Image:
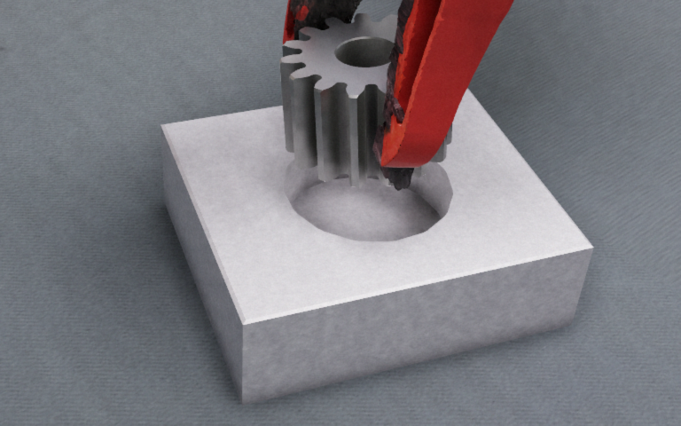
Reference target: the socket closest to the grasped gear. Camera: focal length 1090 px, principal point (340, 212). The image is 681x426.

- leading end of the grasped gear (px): (368, 140)
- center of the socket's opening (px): (368, 185)
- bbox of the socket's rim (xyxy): [283, 134, 451, 241]
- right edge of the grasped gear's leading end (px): (451, 142)
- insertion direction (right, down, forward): [-0.06, 0.76, 0.65]
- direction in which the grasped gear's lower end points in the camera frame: [0.03, 0.80, 0.60]
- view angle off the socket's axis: 51°
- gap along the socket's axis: 16.1 mm
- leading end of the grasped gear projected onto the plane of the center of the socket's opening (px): (363, 189)
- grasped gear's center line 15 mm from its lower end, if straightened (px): (373, 92)
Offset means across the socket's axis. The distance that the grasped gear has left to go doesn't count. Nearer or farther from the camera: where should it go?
farther
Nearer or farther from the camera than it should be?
nearer
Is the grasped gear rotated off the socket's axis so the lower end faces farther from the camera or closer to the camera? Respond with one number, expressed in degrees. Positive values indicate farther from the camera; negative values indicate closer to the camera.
-3
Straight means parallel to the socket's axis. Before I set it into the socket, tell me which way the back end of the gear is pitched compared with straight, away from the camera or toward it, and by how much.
Away from the camera by 3°
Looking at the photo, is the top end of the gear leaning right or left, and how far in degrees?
Left, 6°
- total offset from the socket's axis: 2.4 mm
